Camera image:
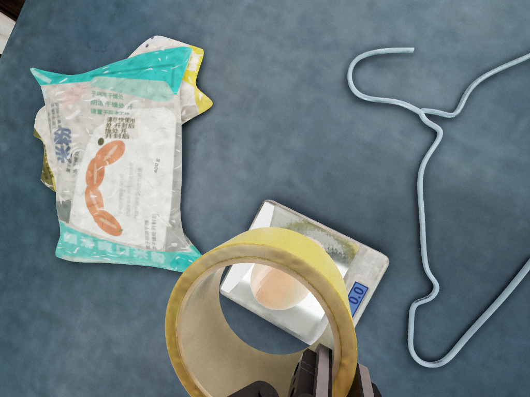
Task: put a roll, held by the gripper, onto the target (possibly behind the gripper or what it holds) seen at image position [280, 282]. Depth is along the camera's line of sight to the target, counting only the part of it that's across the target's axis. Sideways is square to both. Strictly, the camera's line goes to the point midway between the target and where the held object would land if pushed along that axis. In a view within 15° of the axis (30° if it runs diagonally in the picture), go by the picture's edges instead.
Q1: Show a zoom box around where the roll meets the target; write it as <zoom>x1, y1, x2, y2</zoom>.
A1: <zoom>200, 190, 400, 390</zoom>
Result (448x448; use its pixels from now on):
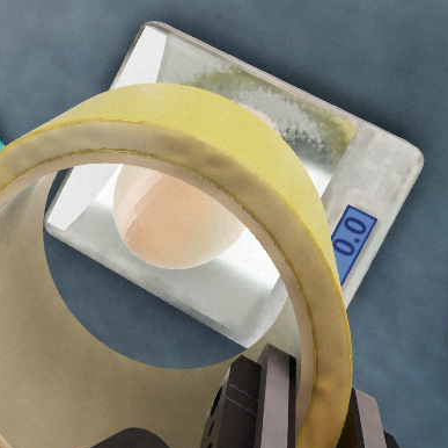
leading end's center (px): [162, 243]
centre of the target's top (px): [179, 207]
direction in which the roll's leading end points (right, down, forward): [0.22, -0.05, 0.97]
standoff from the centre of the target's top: 1.05 cm
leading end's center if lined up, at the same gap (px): [175, 217]
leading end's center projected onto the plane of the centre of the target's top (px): [167, 232]
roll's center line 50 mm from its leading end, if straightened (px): [130, 316]
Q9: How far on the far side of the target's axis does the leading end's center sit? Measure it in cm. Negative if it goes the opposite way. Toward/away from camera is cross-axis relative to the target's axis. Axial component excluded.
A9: 0.92
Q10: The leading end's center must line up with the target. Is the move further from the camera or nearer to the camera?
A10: nearer
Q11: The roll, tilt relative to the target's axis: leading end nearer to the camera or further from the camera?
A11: nearer
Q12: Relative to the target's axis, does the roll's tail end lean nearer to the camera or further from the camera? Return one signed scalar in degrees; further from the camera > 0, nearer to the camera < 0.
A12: 6
